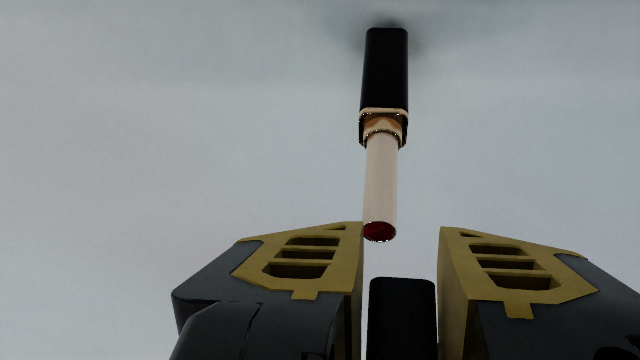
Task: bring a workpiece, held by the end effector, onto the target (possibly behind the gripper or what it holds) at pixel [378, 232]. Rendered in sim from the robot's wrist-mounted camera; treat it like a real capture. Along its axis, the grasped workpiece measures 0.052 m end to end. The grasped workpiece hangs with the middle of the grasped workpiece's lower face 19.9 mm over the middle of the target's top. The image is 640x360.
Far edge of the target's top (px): (378, 243)
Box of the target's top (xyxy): [360, 221, 396, 243]
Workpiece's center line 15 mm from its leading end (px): (400, 355)
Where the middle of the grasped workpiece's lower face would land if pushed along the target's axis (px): (401, 227)
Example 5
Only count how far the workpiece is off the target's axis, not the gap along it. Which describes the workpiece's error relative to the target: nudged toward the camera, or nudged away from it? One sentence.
It's nudged toward the camera.
